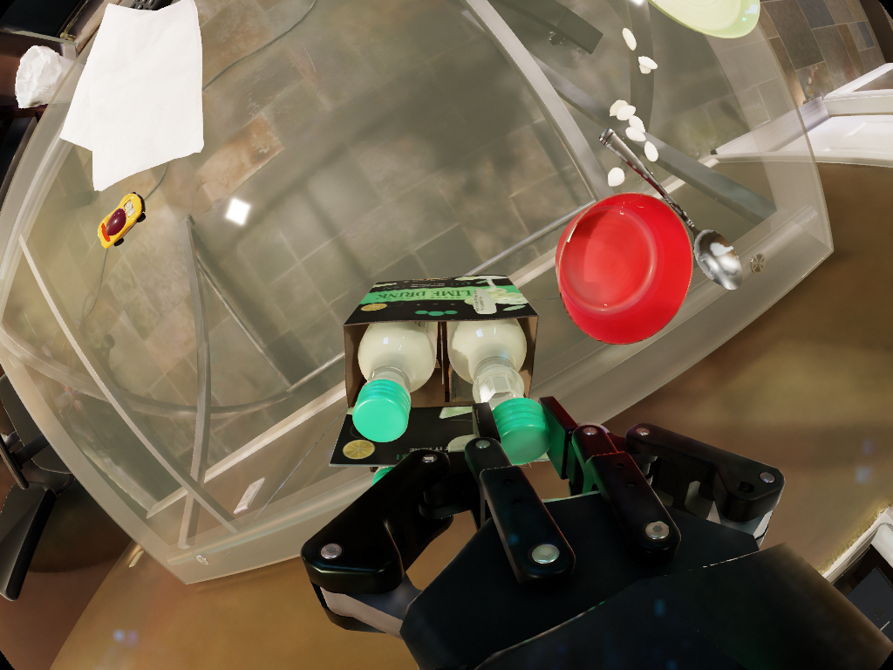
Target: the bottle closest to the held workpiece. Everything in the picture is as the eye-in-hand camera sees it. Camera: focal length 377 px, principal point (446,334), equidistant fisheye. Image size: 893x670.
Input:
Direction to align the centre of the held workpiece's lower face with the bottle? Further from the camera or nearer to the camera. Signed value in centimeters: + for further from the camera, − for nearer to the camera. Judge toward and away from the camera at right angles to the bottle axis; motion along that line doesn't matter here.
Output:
-0.46

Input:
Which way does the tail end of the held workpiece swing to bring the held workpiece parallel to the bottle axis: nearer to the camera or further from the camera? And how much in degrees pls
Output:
11° nearer
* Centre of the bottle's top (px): (503,408)
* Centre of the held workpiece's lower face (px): (515,418)
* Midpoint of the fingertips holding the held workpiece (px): (513,419)
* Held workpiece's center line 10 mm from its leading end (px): (519,434)
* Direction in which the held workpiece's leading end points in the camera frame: [-0.04, -0.53, 0.85]
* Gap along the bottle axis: 0.37 cm
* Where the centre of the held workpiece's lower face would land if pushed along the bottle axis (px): (514,413)
